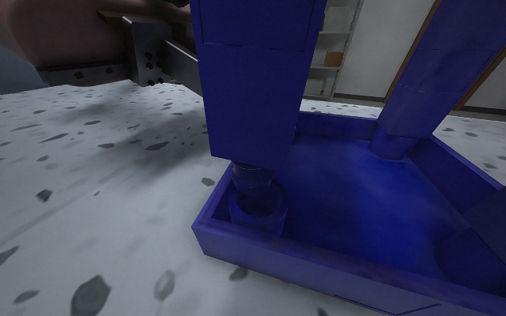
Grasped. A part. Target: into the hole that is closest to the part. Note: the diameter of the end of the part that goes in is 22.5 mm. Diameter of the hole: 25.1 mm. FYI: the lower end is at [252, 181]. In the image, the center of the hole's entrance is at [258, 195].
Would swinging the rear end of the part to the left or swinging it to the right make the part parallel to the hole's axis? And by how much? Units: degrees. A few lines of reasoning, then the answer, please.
Lower end at [252, 181]
50 mm back along its center line: [260, 88]
If it were straight, that would be at [253, 87]
The difference has a component of 6.8 px to the right
At about 2.71 px/mm, that's 6.8 / 2.71 = 2.5 mm
Its rear end leans asin(2.5 / 50) = 3° that way, so its lower end points to the left
Final answer: 3° left
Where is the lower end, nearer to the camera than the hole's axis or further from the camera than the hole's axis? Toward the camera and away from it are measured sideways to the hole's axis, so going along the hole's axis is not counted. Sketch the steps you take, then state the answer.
Lower end at [252, 181], hole at [258, 195]
Gap along the axis ≈ 2.4 mm
Pushed straight in, it lands at [252, 184]
Its miss has a component of 11.0 px further from the camera
Scale that way ≈ 1.39 px/mm
Offset = 11.0 / 1.39 = 7.9 mm
Final answer: further
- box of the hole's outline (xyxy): [235, 179, 281, 217]
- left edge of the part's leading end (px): [234, 180]
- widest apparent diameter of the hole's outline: 47 px
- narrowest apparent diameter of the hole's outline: 38 px
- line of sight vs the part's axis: 43°
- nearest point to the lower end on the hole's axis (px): [258, 192]
